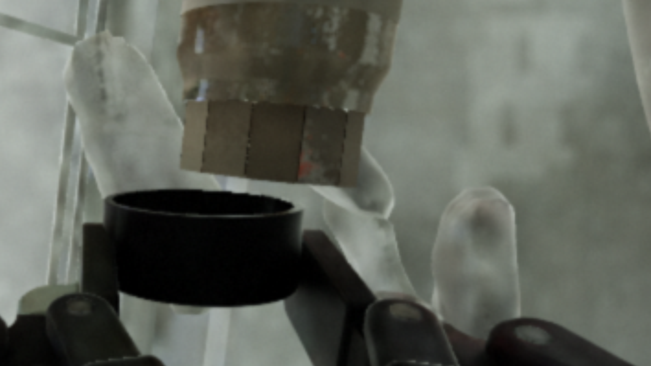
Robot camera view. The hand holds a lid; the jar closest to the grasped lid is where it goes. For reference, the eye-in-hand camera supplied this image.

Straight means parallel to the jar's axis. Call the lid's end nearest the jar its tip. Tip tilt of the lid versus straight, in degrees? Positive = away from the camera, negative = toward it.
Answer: -3.5°

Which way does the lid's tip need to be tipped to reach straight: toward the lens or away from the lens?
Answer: Away from the lens, by 3.5°.

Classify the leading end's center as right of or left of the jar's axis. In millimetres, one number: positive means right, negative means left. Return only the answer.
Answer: -13.4

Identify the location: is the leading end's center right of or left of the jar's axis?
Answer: Left

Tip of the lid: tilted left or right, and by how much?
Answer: Left by 4.4°

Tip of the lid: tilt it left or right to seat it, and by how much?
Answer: Right by 4.4°
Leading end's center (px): [201, 201]
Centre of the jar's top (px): [264, 177]
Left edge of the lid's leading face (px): [104, 196]
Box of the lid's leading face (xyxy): [103, 188, 303, 217]
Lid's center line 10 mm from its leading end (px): [199, 244]
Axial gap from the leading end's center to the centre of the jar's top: 6.7 mm
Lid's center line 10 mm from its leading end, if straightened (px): [195, 244]
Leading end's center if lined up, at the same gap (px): [260, 206]
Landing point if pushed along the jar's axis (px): [204, 172]
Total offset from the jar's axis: 14.0 mm
